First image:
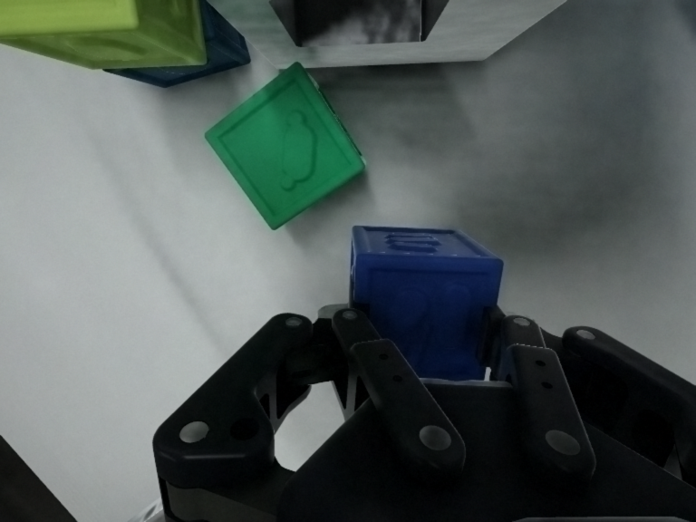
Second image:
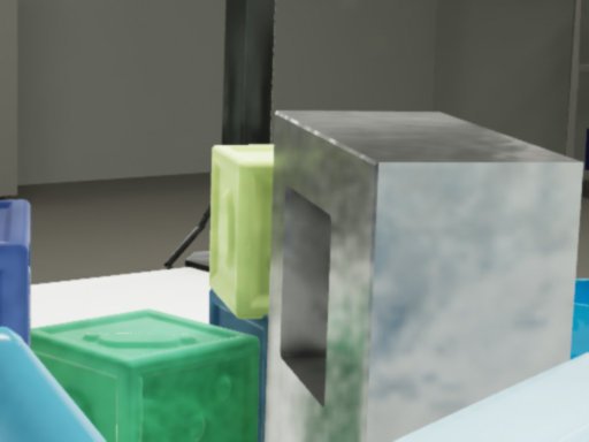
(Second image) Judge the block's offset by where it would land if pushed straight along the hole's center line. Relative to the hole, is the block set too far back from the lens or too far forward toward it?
Too far forward toward the lens, 21 mm.
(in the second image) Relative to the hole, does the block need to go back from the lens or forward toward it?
Back from the lens, 21 mm.
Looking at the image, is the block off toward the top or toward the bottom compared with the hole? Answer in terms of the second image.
It's off toward the bottom of the image.
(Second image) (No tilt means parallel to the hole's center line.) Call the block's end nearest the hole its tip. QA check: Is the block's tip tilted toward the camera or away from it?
The tip is tilted 5° toward the camera.
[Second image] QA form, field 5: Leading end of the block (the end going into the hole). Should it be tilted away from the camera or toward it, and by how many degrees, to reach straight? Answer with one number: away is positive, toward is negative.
5°
